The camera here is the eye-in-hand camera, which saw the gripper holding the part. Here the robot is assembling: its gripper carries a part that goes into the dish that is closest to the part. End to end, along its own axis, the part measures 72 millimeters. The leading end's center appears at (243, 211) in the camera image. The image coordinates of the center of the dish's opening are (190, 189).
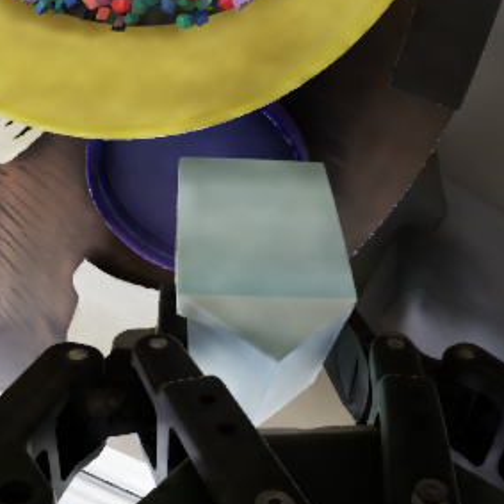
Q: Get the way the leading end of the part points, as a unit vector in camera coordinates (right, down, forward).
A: [0.07, -0.78, 0.62]
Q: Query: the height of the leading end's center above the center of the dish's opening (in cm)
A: 1.4 cm
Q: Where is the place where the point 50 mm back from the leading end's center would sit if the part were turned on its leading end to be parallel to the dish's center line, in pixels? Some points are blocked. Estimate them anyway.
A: (208, 308)
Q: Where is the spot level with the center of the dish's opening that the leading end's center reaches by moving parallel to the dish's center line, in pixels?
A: (251, 190)
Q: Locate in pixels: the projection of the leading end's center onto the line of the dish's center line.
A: (180, 209)
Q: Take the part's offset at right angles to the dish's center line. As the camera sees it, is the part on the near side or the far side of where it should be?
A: the near side
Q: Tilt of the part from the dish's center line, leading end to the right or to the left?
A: Left
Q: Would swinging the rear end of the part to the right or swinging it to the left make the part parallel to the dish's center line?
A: Left
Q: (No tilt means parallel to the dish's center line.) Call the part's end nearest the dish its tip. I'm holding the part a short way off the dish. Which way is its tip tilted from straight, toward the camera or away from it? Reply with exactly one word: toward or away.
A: toward
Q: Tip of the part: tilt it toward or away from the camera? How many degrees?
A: Away, 6°
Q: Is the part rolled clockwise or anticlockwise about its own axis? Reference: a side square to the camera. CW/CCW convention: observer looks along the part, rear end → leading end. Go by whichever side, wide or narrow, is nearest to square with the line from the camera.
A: Clockwise
